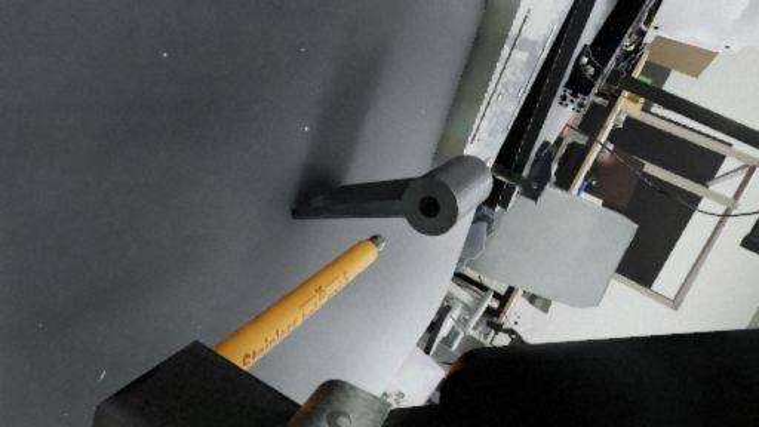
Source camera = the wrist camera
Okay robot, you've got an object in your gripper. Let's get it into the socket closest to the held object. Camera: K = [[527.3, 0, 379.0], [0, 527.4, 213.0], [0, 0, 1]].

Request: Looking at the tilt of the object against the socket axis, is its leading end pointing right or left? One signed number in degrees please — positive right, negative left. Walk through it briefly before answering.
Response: Leading end at (379, 240)
50 mm back along its center line: (309, 295)
If it were straight, that would be at (292, 301)
The difference has a component of 17.8 px right
At about 3.26 px/mm, that's 17.8 / 3.26 = 5.5 mm
Its rear end leans asin(5.5 / 50) = 6° that way, so its leading end points left
Answer: -6
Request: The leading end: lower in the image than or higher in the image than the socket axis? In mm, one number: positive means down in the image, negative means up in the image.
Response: 5.2
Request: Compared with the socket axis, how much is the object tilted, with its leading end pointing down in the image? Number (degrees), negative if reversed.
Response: 3
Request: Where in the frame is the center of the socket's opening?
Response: (429, 207)
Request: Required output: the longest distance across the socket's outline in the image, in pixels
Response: 23 px
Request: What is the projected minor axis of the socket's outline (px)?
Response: 20 px
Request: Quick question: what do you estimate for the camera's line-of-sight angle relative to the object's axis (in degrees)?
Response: 27°
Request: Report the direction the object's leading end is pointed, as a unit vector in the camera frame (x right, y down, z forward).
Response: [0.36, -0.24, 0.90]
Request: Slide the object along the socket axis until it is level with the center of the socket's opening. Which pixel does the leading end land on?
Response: (412, 217)
